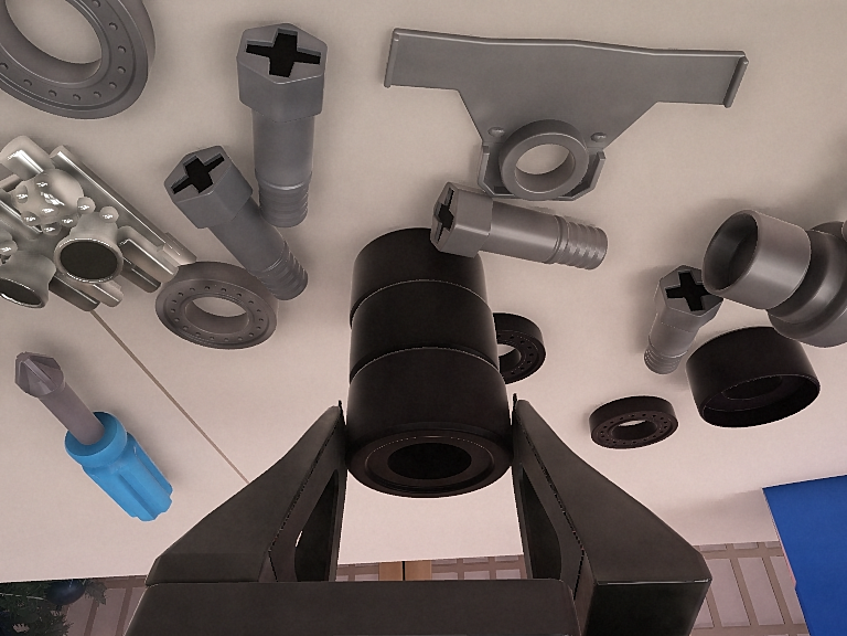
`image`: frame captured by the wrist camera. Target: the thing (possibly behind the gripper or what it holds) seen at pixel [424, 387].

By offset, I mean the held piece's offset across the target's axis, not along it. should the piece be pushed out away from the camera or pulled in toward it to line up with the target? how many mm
pushed out away from the camera, 4 mm

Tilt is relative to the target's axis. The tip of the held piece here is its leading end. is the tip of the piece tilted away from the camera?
yes

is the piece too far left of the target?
no

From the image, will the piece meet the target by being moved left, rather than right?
Yes
